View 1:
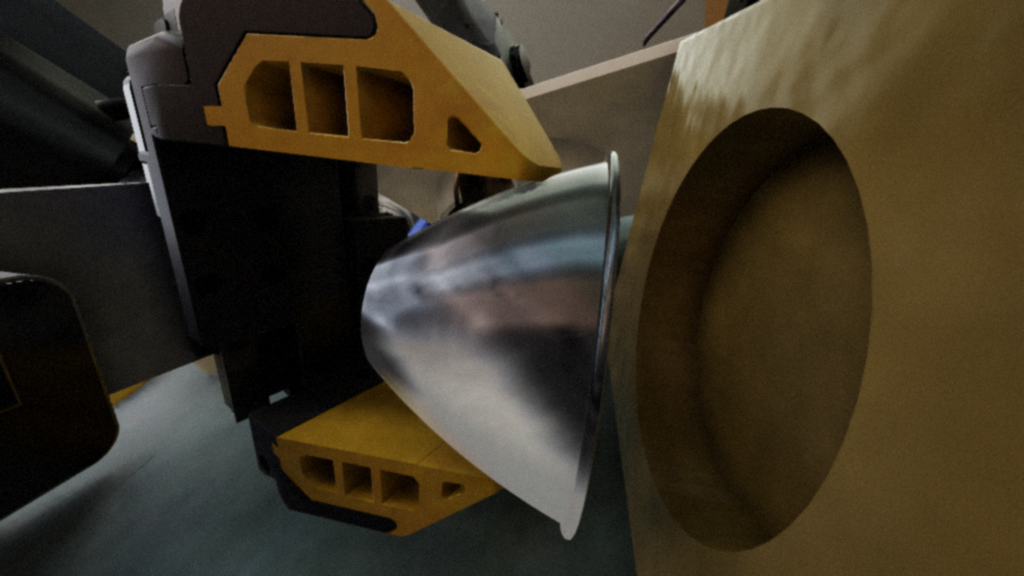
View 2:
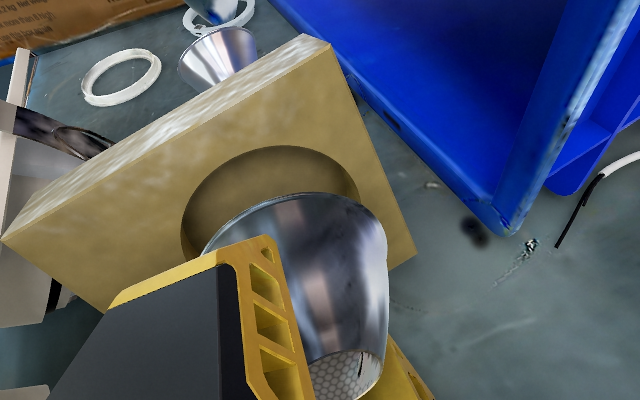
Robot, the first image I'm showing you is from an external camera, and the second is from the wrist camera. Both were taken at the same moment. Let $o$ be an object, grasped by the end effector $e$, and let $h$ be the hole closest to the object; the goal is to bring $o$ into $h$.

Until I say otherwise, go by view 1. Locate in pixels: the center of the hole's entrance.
(692,318)
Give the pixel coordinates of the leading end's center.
(587,333)
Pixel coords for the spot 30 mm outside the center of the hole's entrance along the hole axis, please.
(545,297)
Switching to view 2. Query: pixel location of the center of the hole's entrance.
(277,231)
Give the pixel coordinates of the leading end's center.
(296,274)
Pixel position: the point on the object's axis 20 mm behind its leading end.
(310,315)
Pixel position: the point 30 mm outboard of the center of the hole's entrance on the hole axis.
(295,278)
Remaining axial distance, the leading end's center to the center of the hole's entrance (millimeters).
20 mm
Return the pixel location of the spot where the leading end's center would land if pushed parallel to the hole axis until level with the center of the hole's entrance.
(285,245)
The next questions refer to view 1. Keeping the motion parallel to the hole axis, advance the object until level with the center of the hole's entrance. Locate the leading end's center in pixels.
(678,348)
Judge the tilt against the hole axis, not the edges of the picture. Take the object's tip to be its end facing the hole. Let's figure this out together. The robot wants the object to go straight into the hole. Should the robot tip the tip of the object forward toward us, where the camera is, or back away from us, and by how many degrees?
Back away from us, 4 degrees.
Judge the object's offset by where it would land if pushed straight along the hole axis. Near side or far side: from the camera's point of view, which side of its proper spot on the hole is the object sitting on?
Far side
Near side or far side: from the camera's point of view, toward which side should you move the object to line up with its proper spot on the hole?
Near side
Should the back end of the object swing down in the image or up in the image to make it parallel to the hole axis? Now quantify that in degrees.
1° up
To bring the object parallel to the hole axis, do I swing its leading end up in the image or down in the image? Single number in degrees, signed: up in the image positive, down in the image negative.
-1
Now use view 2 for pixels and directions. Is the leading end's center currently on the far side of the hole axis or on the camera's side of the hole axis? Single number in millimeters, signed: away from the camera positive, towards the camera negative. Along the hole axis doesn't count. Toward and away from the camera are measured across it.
8
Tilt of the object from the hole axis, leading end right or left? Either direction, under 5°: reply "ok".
ok
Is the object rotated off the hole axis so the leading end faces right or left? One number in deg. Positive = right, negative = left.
2
